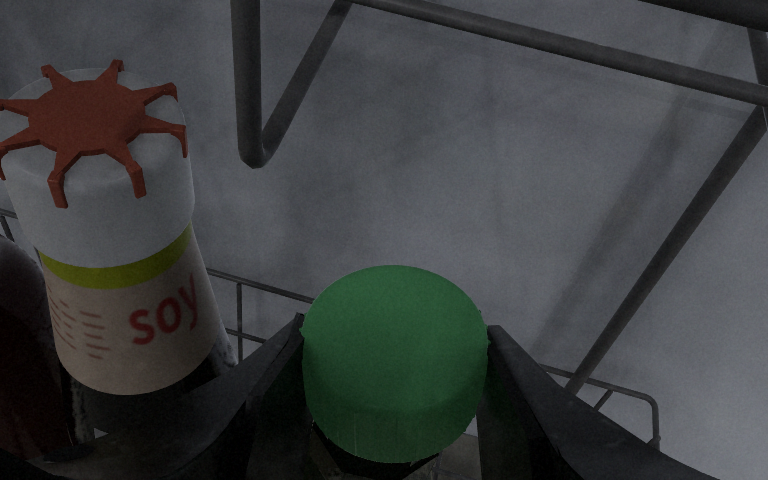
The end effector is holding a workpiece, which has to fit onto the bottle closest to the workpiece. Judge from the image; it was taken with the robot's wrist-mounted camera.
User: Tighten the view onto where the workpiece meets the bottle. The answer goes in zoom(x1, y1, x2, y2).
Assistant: zoom(240, 180, 540, 480)
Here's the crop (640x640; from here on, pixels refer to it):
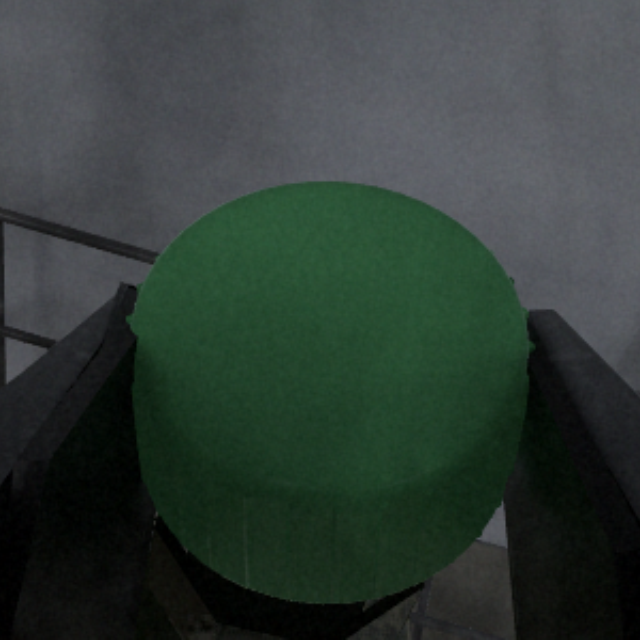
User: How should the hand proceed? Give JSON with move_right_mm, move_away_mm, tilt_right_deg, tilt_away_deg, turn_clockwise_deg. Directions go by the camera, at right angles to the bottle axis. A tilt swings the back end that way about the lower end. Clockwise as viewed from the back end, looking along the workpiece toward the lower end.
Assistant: {"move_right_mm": -0.3, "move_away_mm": 0.8, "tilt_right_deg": 8, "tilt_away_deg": -3, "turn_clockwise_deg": 0}
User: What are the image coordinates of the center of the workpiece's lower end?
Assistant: [325, 431]
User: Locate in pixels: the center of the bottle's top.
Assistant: [300, 504]
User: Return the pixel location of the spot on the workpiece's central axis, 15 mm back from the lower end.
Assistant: [328, 337]
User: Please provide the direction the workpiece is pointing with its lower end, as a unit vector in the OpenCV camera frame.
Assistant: [-0.01, 0.72, 0.70]
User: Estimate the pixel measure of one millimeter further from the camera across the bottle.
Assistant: 8.6
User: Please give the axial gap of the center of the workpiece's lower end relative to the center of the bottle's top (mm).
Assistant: 18.0 mm
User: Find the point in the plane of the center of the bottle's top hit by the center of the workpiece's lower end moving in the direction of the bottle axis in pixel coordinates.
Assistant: [301, 512]
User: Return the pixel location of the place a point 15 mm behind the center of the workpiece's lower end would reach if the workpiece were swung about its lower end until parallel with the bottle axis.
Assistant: [348, 351]
